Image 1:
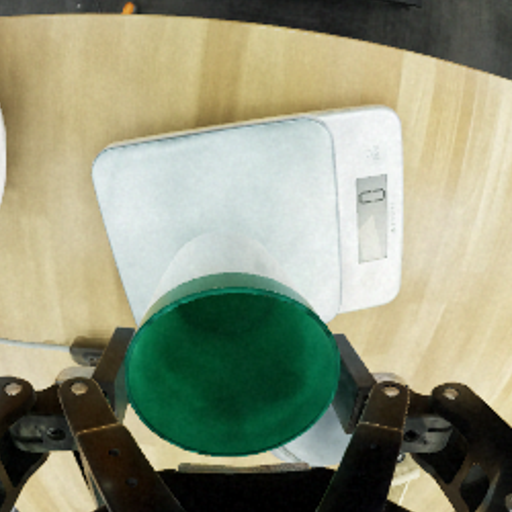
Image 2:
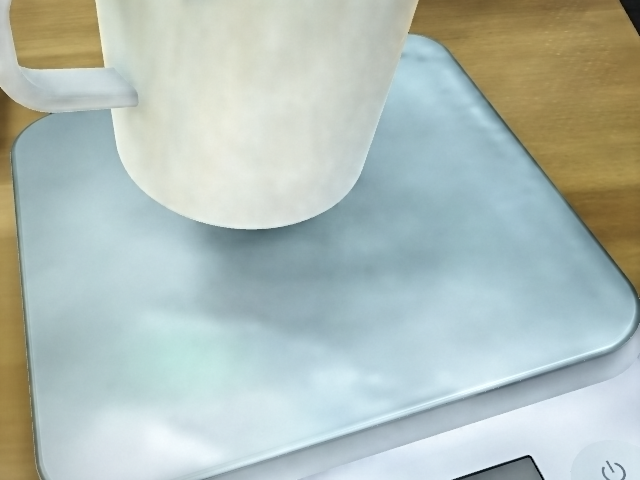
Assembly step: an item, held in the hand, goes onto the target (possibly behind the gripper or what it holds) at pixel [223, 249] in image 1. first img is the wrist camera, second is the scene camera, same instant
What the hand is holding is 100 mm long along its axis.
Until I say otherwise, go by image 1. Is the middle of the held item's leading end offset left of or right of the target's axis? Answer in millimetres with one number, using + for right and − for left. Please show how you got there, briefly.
Leading end at (222, 283), target at (223, 249)
Gap along the axis ≈ 26.3 mm
Pushed straight on, it lands at (224, 261)
Its miss has a component of 1.3 px right
Scale that way ≈ 1.57 px/mm
Offset = 1.3 / 1.57 = 0.8 mm
=> 0.8

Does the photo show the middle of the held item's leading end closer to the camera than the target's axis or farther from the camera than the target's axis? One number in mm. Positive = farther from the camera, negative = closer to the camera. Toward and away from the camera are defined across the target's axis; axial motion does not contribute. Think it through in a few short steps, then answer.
Image 1: leading end at (222, 283), target at (223, 249)
Image 2: leading end at (242, 142), target at (286, 209)
Let g be the gap along the axis, d the offset away from image 1's camera, and s the offset to the right in image 1
s ≈ 0.8 mm
In image 1 it looks 20.1 mm out along the axis: 0.46 g + 0.89 d = 20.1
In image 2 it looks 18.8 mm out along the axis: 0.73 g + 0.02 d - 0.68 s = 18.8
Solving: g = 26.3 mm, d = 9.0 mm
=> 9.0

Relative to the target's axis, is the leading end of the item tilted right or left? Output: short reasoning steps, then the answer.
Leading end at (222, 283)
50 mm back along its center line: (226, 322)
If it were straight, that would be at (219, 339)
The difference has a component of 6.0 px right
At about 2.18 px/mm, that's 6.0 / 2.18 = 2.8 mm
Its tail end leans asin(2.8 / 50) = 3° that way, so its leading end points left
=> Left

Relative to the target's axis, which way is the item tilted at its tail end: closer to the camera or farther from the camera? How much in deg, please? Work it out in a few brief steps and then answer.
Leading end at (222, 283)
50 mm back along its center line: (226, 322)
If it were straight, that would be at (219, 339)
The difference has a component of 16.1 px closer to the camera
At about 1.63 px/mm, that's 16.1 / 1.63 = 9.9 mm
Its tail end leans asin(9.9 / 50) = 11° that way, so its leading end points farther from the camera
=> Closer, 11 degrees
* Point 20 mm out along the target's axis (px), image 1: (222, 264)
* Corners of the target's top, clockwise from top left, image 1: (84, 152), (330, 113), (342, 322), (143, 345)
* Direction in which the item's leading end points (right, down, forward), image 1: [-0.07, -0.08, 0.99]
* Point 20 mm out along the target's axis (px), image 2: (279, 155)
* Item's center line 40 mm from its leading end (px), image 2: (254, 9)
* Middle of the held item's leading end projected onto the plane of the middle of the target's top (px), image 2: (254, 214)
